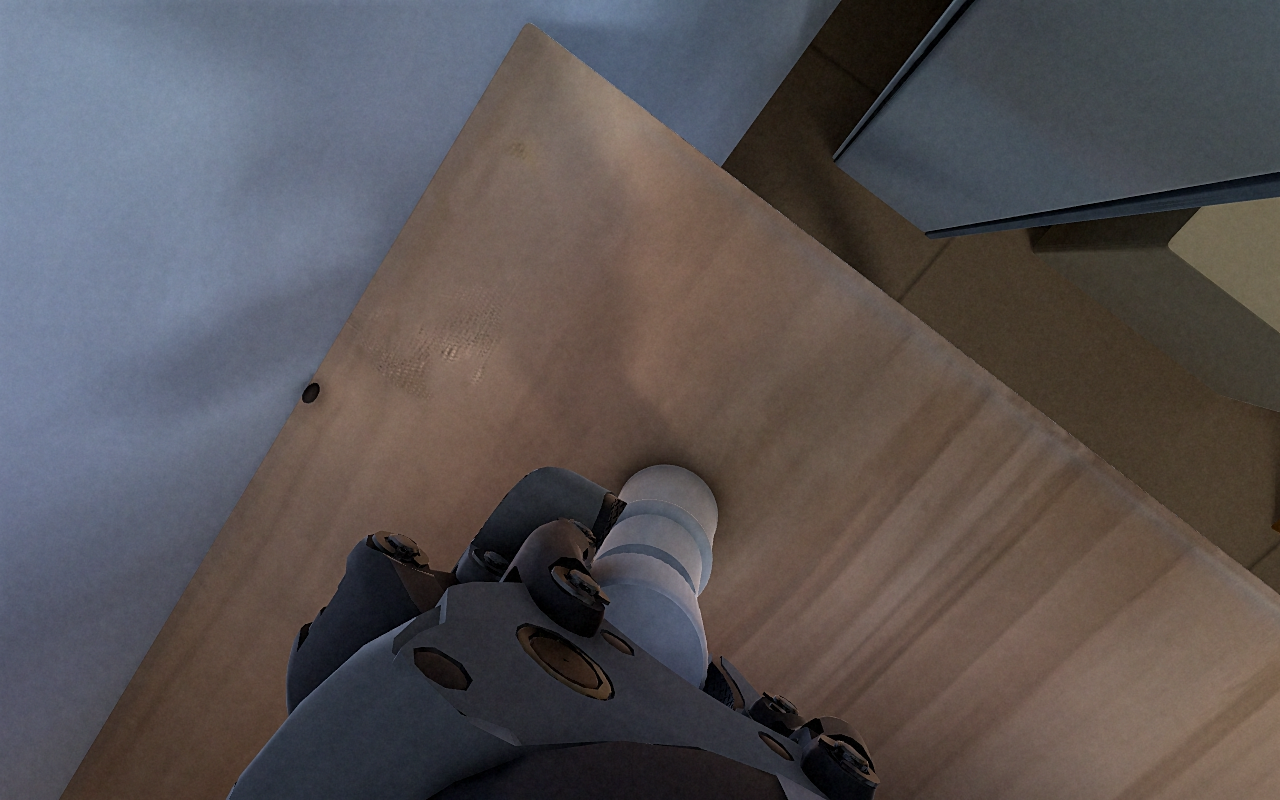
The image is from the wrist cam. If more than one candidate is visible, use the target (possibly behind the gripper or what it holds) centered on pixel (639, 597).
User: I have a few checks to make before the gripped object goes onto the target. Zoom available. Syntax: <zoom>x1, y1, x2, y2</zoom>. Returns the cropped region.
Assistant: <zoom>530, 470, 780, 720</zoom>
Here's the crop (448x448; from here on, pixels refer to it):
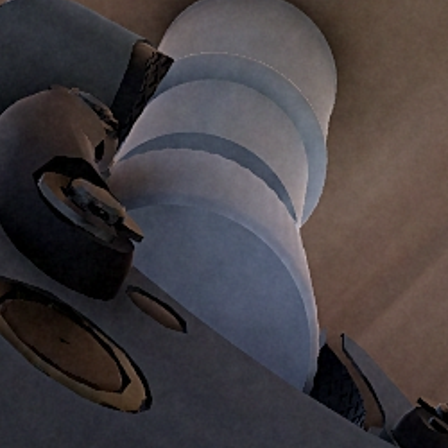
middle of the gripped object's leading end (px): (177, 277)
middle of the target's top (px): (195, 228)
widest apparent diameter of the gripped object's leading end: 260 px
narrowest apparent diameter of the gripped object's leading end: 256 px
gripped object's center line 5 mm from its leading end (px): (176, 289)
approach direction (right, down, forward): [0.16, -0.20, 0.97]
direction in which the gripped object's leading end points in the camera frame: [0.02, -0.01, 1.00]
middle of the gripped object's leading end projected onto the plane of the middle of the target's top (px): (198, 215)
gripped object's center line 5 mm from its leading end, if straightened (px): (171, 296)
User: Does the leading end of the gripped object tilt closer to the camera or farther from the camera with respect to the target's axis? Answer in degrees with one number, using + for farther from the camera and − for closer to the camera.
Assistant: 13
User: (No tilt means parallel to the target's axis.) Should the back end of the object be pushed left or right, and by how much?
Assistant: Left, 4°
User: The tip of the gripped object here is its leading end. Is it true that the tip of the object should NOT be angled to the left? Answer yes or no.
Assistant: yes
